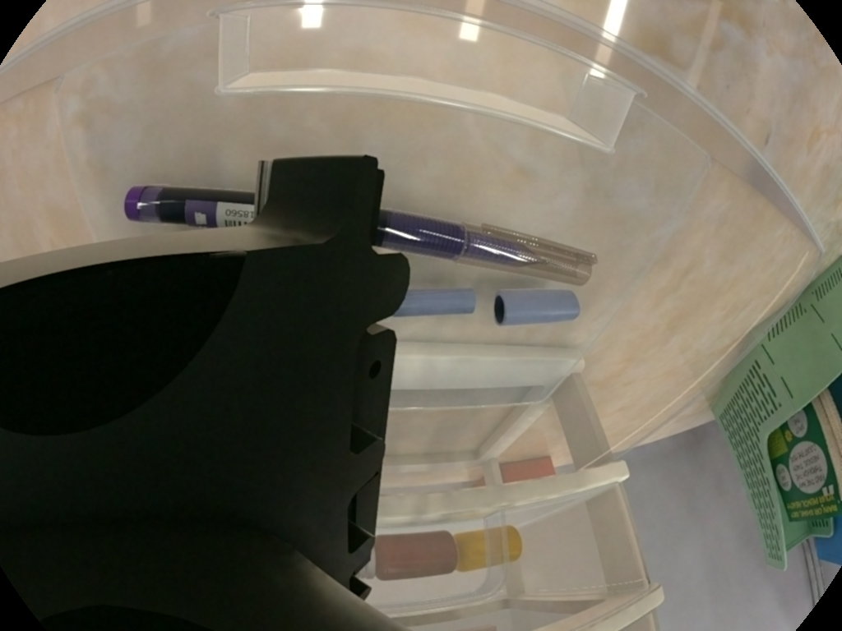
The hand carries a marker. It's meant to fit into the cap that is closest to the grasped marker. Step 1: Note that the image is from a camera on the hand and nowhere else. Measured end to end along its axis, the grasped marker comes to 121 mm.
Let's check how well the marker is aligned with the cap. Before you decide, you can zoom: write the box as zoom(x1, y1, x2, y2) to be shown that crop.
zoom(390, 230, 550, 390)
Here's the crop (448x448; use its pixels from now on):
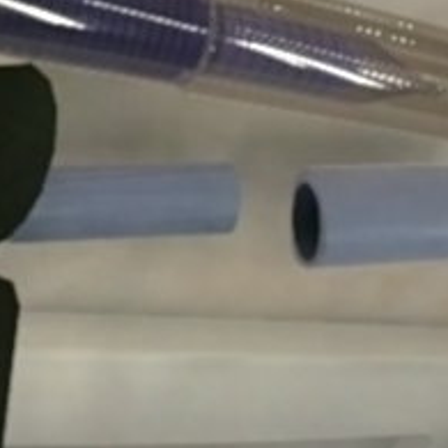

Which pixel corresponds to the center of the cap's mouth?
[306, 222]

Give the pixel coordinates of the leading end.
[225, 197]

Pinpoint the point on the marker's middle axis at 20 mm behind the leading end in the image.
[67, 202]

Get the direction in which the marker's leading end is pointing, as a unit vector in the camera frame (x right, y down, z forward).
[0.97, -0.04, 0.25]

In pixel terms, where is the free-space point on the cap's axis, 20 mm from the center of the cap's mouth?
[147, 229]

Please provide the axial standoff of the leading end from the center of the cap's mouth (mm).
10 mm

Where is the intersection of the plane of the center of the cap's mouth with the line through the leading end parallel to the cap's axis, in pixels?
[299, 194]

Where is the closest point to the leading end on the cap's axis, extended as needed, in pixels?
[230, 225]

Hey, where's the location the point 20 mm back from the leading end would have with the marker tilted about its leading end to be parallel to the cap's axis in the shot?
[63, 203]

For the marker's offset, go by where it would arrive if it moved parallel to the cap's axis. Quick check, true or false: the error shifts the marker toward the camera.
False

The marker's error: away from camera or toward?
Away from the camera.

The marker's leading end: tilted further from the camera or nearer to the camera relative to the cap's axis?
Further

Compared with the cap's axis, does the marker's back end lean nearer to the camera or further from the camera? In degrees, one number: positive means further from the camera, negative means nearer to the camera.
-7
